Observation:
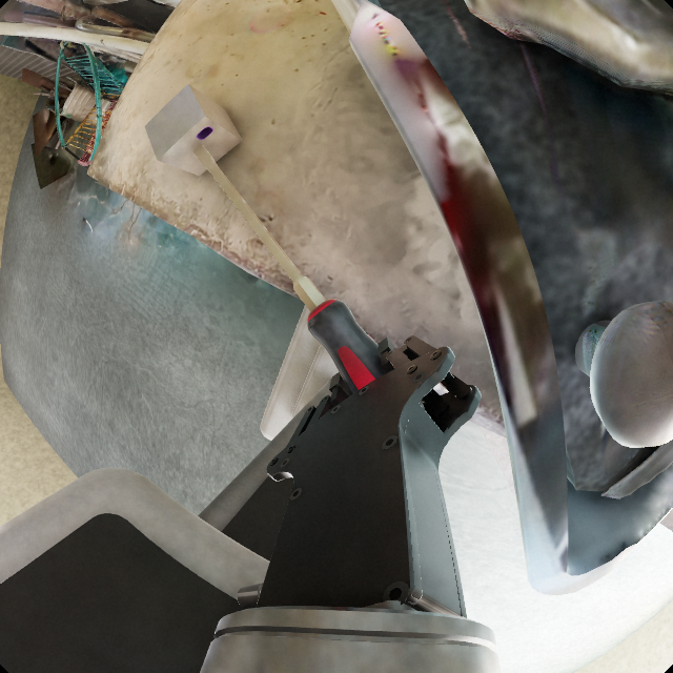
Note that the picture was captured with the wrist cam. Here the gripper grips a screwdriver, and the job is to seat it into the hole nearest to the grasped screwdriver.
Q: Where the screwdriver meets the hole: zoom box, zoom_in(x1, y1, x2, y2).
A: zoom_in(150, 80, 260, 190)
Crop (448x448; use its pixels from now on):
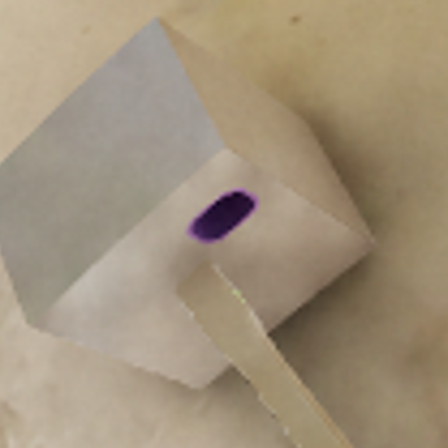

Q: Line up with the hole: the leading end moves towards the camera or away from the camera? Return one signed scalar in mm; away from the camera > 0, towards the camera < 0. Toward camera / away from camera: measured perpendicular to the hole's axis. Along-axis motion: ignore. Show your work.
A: Leading end at (191, 274), hole at (223, 216)
Gap along the axis ≈ 4.6 mm
Pushed straight in, it lands at (183, 257)
Its miss has a component of 17.8 px away from the camera
Scale that way ≈ 3.57 px/mm
Offset = 17.8 / 3.57 = 5.0 mm
Final answer: -5.0

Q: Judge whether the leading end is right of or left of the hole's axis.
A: left

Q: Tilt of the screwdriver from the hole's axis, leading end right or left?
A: left
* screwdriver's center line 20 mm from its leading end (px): (246, 344)
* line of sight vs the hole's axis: 49°
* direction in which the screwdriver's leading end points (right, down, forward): [-0.61, -0.80, -0.01]
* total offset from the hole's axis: 10.2 mm
